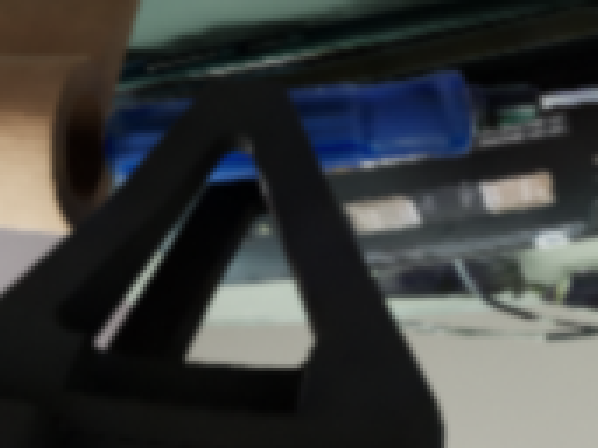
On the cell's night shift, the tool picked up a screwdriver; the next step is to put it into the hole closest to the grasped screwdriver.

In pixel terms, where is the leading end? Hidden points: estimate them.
(108, 147)
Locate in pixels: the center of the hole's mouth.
(86, 146)
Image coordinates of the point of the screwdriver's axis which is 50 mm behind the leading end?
(367, 122)
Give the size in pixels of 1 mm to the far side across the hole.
1.9
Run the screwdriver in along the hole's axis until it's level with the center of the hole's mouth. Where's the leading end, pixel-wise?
(95, 146)
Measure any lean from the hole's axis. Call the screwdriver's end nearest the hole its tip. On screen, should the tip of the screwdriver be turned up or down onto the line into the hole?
up
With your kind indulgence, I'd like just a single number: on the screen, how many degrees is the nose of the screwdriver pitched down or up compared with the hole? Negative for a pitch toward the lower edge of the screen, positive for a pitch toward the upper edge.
-7°
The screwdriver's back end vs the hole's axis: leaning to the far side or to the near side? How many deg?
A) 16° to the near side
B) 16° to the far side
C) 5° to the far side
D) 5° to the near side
C
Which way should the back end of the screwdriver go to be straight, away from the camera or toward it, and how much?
Toward the camera, 5 degrees.
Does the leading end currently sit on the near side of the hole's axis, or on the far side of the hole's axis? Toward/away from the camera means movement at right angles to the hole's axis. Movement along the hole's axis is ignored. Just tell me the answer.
Far side
